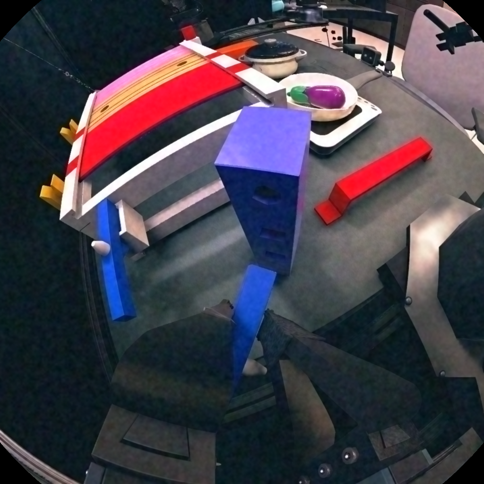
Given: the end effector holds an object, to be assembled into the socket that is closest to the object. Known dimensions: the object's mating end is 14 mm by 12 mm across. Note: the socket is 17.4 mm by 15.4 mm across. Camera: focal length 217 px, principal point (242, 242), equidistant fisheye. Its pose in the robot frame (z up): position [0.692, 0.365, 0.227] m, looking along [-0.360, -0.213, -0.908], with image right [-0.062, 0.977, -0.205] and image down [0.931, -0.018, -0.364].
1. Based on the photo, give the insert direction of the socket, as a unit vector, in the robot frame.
[-0.97, 0.24, 0.00]
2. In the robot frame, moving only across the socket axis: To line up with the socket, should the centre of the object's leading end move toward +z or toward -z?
-z
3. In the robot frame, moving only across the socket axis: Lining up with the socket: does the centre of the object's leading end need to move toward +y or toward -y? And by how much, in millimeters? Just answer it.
-y, 1.9 mm
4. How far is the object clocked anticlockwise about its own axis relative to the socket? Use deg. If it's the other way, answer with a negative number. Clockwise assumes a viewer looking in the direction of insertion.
-19
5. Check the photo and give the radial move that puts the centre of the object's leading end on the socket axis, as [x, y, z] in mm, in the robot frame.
[-0.5, -1.9, -10.2]
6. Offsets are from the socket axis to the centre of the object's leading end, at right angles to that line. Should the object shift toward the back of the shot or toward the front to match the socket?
Toward the back
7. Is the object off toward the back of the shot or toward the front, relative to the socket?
Toward the front
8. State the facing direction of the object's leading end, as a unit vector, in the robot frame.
[-0.95, 0.29, 0.10]
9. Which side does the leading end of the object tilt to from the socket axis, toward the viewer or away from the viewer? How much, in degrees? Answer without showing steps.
Toward, 6°
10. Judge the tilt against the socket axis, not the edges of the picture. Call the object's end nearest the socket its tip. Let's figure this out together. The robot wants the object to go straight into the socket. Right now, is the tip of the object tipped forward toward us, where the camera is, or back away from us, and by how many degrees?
Forward toward us, 6 degrees.
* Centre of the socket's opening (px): (271, 234)
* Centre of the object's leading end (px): (262, 268)
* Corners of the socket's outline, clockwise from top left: (256, 226), (285, 232), (285, 242), (259, 236)
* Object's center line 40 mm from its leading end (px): (237, 339)
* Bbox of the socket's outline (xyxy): [256, 226, 285, 242]
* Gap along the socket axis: 24.1 mm
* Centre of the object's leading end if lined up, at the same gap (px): (260, 272)
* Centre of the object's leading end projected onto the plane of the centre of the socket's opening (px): (273, 228)
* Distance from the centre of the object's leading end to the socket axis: 10.4 mm
